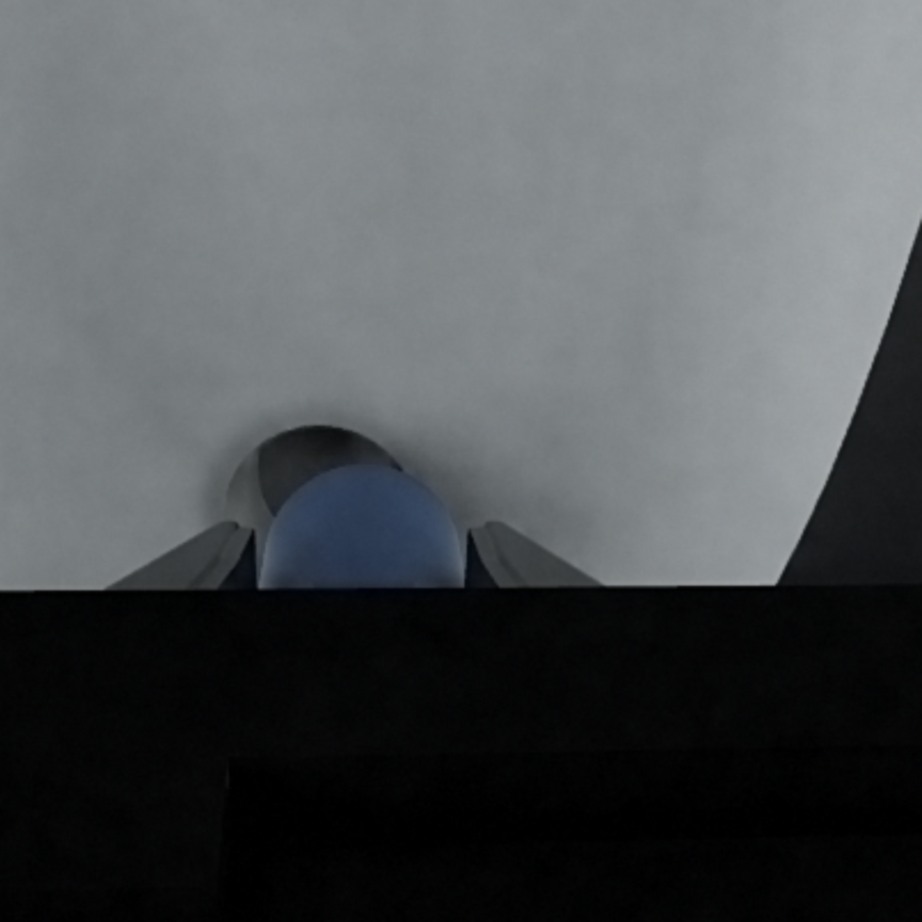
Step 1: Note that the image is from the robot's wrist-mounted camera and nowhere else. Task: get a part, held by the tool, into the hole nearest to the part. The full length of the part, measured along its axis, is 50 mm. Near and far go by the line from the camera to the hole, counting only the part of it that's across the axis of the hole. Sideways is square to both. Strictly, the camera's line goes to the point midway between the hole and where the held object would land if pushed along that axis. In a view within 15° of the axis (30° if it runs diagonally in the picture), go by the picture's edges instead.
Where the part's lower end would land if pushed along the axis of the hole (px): (378,523)
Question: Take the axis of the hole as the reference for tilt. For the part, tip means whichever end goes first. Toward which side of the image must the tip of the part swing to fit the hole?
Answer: Right
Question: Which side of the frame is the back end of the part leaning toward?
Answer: Right
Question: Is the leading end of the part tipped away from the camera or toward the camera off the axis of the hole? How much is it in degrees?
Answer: Away, 8.3°
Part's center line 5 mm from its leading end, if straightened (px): (352,579)
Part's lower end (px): (362,557)
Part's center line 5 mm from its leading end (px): (362,574)
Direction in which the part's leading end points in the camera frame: [-0.13, -0.07, 0.99]
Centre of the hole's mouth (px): (320,520)
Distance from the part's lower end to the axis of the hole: 0.0050 m
